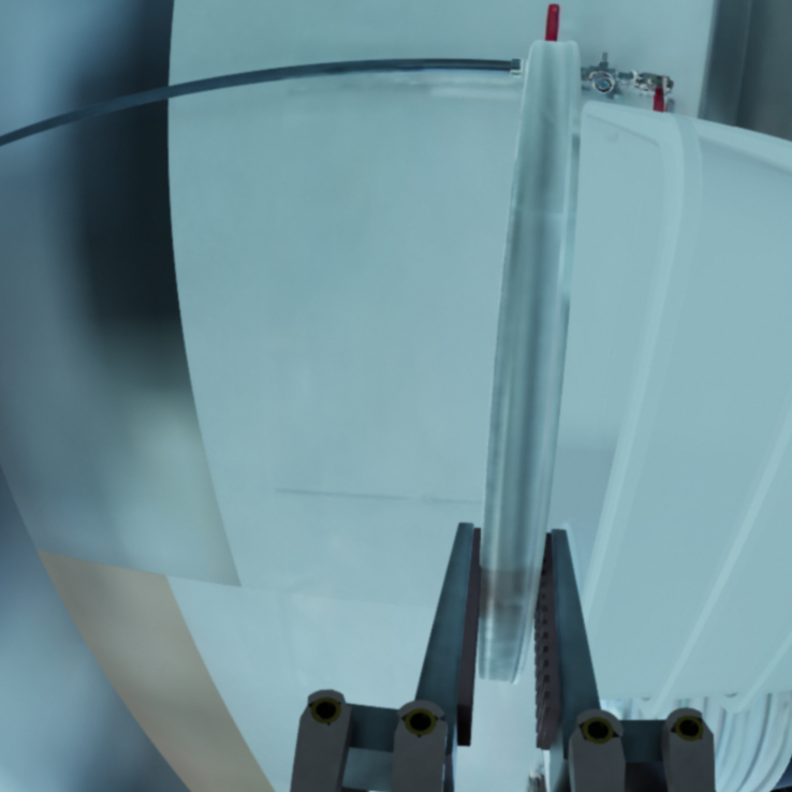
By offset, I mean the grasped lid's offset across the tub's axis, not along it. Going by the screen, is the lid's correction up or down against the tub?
The correction is down on the screen.
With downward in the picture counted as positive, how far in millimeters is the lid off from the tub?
-1.8 mm
